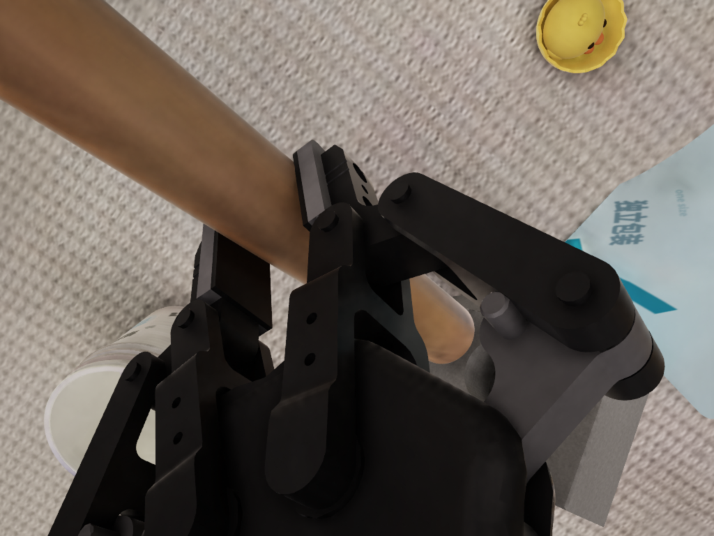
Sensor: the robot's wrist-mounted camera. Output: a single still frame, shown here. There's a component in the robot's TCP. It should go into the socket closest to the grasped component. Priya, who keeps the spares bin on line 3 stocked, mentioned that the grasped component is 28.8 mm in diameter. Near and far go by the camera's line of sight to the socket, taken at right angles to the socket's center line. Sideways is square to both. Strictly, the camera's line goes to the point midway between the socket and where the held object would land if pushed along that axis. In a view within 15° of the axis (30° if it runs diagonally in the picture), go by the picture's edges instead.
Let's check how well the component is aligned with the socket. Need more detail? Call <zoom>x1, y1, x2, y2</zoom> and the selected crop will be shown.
<zoom>350, 270, 570, 490</zoom>
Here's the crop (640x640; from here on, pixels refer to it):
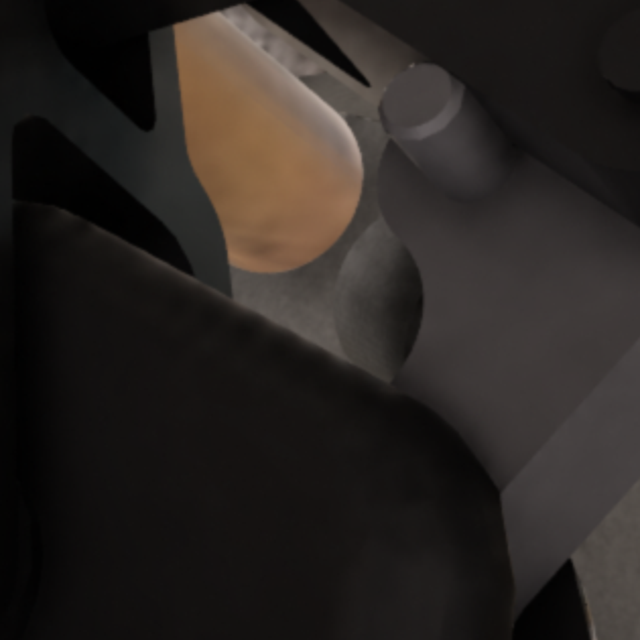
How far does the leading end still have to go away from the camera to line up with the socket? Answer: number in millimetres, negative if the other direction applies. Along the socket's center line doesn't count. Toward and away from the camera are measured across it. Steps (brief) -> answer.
Leading end at (278, 184), socket at (421, 292)
Gap along the axis ≈ 21.0 mm
Pushed straight in, it lands at (346, 232)
Its miss has a component of 95.5 px away from the camera
Scale that way ≈ 5.3 px/mm
Offset = 95.5 / 5.3 = 18.0 mm
So: -18.0
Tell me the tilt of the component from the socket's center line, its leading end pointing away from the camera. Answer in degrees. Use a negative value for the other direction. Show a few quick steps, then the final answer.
If it were straight, the component would be seen about 40° from end-on
It's seen about 29° from end-on
Its rear end leans 40 - 29 = 11° towards the camera, so its leading end points away from the camera
So: 11
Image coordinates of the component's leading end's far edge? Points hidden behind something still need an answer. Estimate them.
(213, 139)
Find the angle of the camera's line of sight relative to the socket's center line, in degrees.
34 degrees
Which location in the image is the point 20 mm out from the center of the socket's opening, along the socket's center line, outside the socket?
(356, 247)
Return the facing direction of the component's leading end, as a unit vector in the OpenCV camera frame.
[0.52, 0.38, 0.76]
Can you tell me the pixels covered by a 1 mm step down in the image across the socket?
6.5
